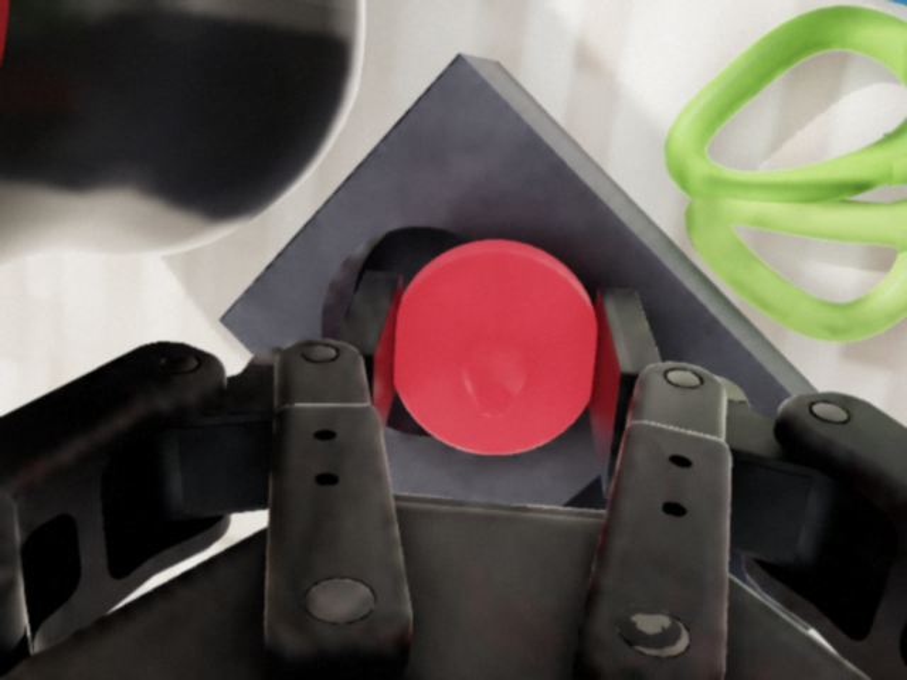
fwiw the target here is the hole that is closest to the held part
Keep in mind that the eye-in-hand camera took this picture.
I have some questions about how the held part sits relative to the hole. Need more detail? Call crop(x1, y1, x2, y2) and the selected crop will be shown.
crop(240, 110, 790, 660)
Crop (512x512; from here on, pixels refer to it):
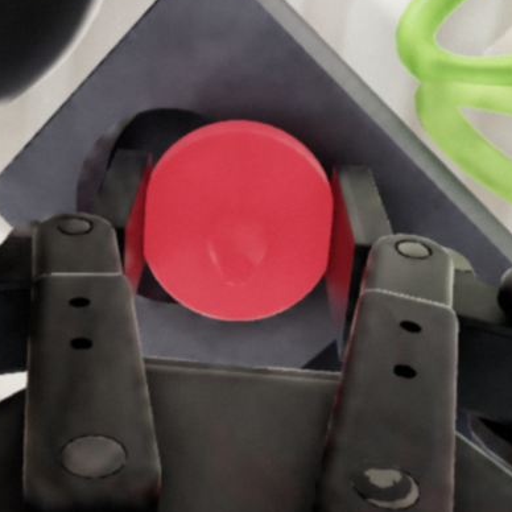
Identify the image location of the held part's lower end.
(237, 214)
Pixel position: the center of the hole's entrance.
(171, 208)
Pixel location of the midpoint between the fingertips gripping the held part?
(239, 202)
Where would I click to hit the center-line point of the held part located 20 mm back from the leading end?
(237, 244)
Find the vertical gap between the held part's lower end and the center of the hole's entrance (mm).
3.9
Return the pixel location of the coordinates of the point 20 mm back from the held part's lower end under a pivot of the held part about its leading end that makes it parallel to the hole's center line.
(218, 240)
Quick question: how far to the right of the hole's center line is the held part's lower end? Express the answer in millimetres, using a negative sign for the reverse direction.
15.2
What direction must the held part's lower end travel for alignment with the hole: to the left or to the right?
Left
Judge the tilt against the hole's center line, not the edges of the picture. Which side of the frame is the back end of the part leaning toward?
Right
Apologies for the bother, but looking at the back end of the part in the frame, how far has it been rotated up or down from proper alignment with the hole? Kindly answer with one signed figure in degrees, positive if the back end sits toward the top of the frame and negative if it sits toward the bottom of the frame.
-2°
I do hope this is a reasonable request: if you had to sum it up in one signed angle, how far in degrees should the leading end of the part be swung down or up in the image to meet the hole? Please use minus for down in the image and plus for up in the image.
-2°
